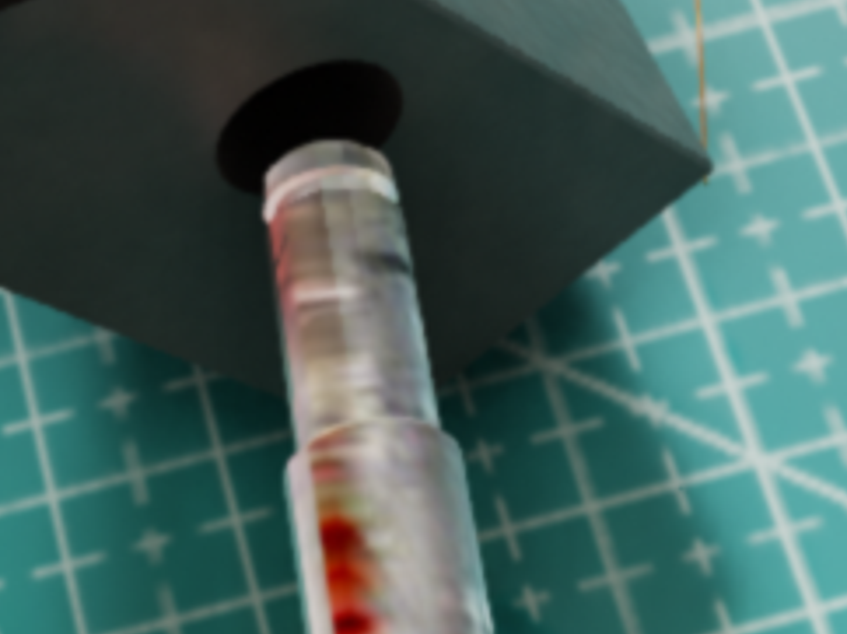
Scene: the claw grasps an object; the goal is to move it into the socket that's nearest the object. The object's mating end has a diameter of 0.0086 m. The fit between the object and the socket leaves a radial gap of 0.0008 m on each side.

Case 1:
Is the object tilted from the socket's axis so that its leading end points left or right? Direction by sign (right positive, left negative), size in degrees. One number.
13

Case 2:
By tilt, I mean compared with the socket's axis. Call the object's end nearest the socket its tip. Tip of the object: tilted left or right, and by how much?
Right by 13°

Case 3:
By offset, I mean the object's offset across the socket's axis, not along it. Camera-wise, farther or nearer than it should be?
Farther

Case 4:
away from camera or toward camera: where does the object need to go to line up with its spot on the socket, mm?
toward camera, 2 mm
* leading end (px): (325, 170)
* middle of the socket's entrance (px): (309, 129)
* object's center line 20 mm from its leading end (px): (379, 511)
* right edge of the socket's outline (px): (400, 86)
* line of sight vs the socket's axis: 55°
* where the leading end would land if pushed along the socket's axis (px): (316, 150)
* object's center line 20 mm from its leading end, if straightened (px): (474, 484)
